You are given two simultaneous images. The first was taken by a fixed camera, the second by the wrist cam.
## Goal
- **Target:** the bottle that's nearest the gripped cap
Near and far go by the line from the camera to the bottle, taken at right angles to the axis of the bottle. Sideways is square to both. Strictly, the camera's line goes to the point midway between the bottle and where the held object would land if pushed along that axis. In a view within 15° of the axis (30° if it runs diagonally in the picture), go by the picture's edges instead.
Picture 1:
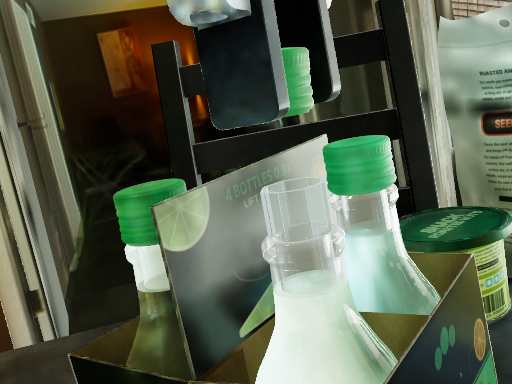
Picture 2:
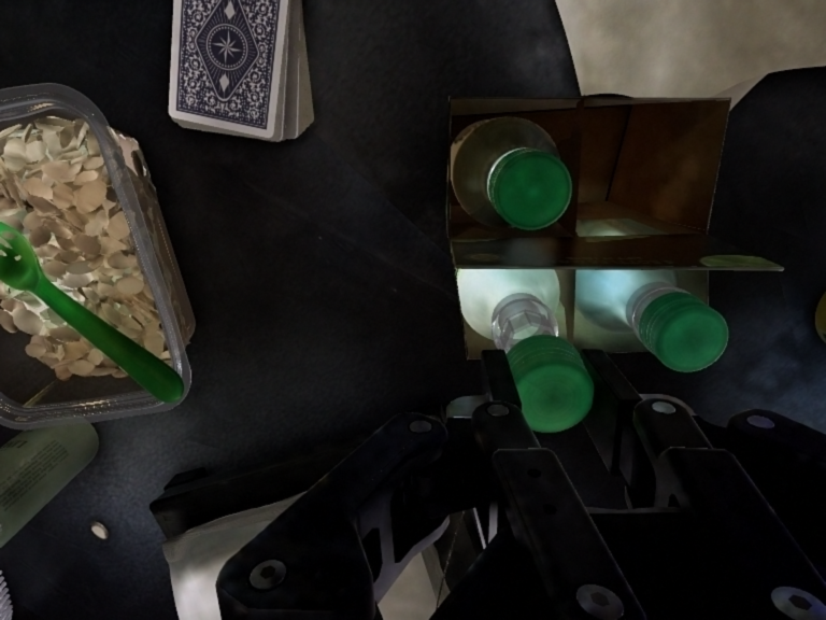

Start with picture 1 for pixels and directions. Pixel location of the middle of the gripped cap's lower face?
(270, 114)
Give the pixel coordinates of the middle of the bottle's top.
(293, 184)
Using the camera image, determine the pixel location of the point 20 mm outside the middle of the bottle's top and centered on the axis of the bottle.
(281, 117)
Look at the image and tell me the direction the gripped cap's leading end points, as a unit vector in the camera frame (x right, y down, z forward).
[0.10, 0.97, 0.23]
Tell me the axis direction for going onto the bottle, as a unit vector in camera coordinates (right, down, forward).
[0.18, 0.97, 0.19]
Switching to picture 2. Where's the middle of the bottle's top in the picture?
(532, 348)
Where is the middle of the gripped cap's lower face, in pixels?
(539, 367)
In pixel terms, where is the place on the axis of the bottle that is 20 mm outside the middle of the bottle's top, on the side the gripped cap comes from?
(543, 373)
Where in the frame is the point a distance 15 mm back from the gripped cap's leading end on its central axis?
(549, 393)
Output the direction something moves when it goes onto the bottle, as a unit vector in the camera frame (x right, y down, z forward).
[0.04, -0.32, 0.95]
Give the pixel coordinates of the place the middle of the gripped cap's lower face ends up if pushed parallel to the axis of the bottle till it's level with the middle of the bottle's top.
(528, 342)
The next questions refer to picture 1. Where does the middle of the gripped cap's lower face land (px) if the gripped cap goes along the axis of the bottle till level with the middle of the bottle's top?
(283, 186)
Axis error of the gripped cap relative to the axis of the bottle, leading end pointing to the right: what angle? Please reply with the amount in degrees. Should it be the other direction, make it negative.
-4
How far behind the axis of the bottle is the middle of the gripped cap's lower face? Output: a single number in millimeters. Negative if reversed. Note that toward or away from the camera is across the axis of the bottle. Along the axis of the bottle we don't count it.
0
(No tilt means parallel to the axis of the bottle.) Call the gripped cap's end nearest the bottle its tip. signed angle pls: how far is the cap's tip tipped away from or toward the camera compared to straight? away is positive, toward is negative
+2°
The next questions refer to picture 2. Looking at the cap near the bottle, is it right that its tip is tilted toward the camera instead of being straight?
Yes
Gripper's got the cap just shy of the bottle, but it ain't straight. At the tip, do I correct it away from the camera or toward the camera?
Away
